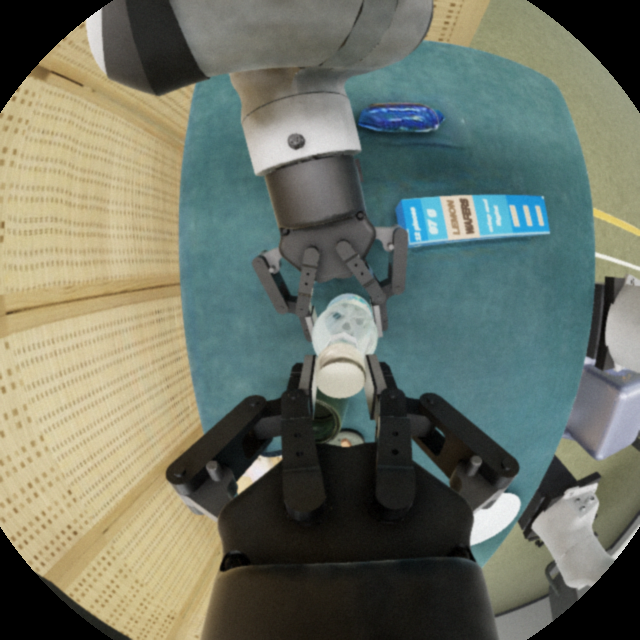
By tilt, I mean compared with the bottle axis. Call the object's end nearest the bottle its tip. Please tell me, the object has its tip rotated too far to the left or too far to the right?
Too far to the left.
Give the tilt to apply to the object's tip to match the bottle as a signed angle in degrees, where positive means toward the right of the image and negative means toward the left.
+8.9°
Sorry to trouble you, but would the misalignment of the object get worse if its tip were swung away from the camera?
No
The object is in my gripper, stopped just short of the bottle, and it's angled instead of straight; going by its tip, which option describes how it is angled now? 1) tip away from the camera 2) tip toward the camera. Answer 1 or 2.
2
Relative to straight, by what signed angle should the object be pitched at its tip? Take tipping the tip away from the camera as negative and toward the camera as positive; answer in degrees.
-16.3°
